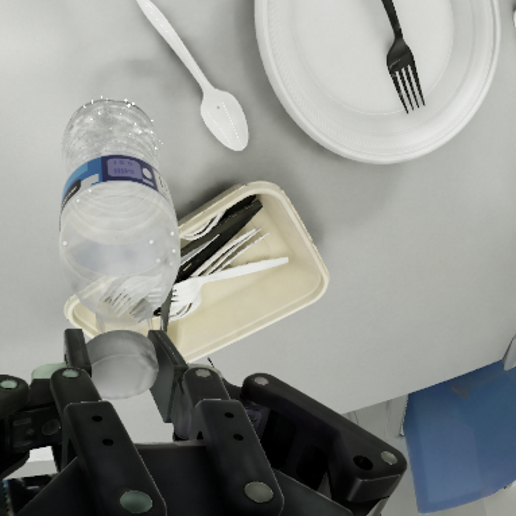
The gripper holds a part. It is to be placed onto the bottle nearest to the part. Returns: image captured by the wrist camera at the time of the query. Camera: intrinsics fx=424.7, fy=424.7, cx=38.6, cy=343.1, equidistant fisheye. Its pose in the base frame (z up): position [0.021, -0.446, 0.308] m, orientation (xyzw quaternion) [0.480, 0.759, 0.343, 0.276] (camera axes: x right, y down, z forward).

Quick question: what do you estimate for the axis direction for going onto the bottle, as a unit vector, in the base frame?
[0.00, 0.00, -1.00]

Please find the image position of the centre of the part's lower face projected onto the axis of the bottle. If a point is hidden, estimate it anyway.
[126, 358]

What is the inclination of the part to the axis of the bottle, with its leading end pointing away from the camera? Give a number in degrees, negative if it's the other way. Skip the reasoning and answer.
+2

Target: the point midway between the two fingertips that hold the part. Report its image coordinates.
[113, 350]

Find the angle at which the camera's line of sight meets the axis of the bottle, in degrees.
50°

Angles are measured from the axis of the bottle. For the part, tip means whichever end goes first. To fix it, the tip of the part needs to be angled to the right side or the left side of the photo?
It needs to be angled to the right side.

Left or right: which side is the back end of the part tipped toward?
Right

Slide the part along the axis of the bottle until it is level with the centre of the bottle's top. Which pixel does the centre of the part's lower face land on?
[116, 325]

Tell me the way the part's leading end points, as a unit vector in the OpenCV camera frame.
[0.00, -0.76, 0.65]

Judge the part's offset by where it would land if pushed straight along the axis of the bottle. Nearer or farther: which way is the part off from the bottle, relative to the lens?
Nearer

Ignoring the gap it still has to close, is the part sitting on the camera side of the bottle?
Yes

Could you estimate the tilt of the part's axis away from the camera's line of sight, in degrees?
52°

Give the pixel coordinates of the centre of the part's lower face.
[117, 354]

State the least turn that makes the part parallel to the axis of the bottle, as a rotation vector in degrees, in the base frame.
[4, 5, 0]

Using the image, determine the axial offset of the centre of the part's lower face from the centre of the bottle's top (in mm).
14.6 mm

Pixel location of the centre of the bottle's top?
[125, 329]

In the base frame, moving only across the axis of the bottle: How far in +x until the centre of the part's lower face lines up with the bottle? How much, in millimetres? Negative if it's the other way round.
+0.4

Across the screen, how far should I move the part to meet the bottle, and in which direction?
3.6 mm to the right

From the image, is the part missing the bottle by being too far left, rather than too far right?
Yes

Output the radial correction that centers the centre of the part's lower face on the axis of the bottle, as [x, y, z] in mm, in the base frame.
[0.4, 4.6, 0.0]
